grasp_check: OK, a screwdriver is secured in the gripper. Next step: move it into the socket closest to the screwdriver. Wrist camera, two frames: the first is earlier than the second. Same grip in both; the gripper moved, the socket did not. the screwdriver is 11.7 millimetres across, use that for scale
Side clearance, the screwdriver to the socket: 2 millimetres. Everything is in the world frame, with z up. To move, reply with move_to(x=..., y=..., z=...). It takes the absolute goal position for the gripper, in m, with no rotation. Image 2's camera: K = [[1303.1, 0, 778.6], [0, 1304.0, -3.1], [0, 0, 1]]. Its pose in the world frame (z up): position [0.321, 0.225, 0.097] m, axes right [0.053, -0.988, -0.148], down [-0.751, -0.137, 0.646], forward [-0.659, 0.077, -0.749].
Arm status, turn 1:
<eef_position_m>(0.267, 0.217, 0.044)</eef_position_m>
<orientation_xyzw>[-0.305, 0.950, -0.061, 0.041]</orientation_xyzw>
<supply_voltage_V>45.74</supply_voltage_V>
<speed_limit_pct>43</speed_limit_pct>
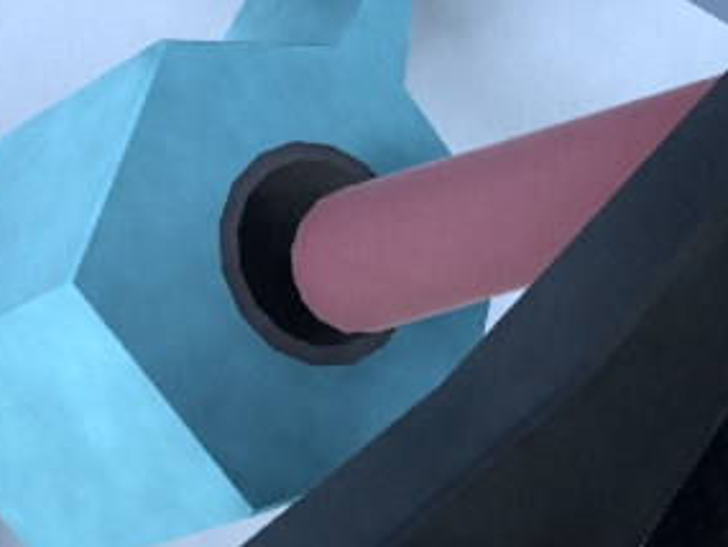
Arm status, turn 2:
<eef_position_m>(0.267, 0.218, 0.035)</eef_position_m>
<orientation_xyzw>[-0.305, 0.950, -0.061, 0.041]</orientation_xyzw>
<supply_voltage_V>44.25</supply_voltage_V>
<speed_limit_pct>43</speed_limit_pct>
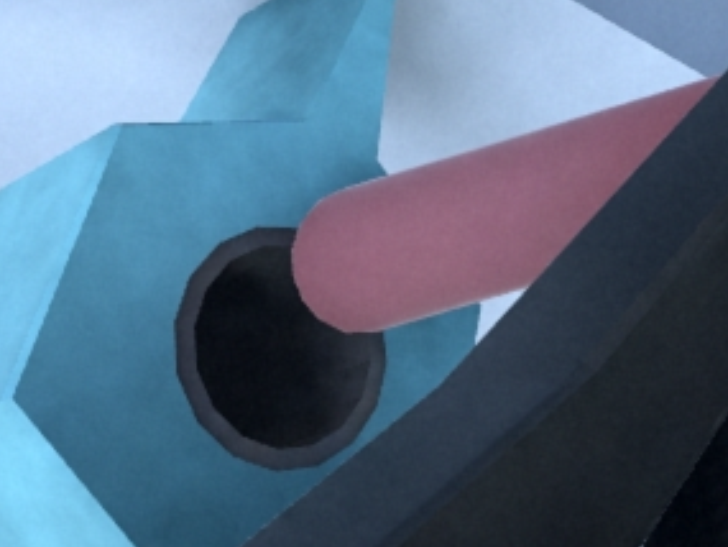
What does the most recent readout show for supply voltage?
44.25 V
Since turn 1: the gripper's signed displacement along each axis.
(0.000, 0.001, -0.009)
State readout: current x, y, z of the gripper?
(0.267, 0.218, 0.035)
